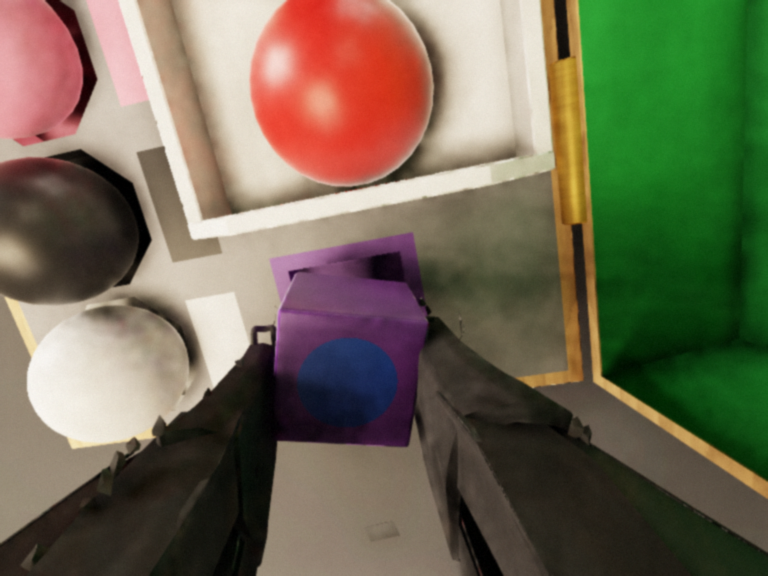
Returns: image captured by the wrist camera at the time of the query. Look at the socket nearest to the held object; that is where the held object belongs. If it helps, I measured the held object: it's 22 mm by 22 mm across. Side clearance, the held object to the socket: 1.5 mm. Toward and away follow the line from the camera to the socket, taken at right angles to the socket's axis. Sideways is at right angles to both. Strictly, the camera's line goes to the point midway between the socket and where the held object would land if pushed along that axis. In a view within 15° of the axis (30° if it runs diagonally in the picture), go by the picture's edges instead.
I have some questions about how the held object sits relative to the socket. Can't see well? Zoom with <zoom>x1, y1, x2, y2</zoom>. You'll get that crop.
<zoom>240, 190, 490, 440</zoom>
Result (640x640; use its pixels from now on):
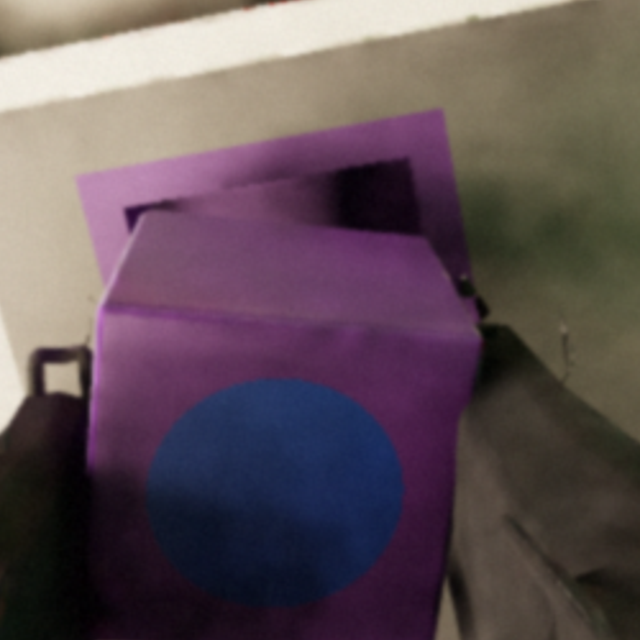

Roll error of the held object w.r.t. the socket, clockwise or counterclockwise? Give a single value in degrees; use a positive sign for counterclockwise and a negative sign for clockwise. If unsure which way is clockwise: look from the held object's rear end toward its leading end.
-17

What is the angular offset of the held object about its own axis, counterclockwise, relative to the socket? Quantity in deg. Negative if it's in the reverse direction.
-17

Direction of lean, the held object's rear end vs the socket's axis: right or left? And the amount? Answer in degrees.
right, 9°

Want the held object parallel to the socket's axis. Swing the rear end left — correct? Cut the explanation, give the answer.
yes

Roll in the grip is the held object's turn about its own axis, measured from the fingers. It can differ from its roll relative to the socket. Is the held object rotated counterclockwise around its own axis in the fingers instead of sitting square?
no

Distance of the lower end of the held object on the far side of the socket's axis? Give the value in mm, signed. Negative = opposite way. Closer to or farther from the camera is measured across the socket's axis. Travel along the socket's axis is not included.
-0.4

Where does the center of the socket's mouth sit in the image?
(293, 321)

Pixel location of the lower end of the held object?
(273, 355)

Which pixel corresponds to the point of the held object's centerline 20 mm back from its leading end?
(276, 480)

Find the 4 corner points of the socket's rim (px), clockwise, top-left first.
(122, 206), (413, 159), (458, 432), (185, 467)

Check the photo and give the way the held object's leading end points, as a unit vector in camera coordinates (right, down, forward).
[-0.09, -0.28, 0.96]

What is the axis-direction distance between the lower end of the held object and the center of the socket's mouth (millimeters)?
9.6 mm

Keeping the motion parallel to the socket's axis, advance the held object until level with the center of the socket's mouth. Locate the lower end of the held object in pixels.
(291, 316)

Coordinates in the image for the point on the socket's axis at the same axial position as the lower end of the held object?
(276, 361)

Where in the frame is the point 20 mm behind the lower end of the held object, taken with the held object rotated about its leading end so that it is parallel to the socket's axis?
(220, 475)

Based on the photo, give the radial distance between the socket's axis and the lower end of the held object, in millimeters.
0.5 mm
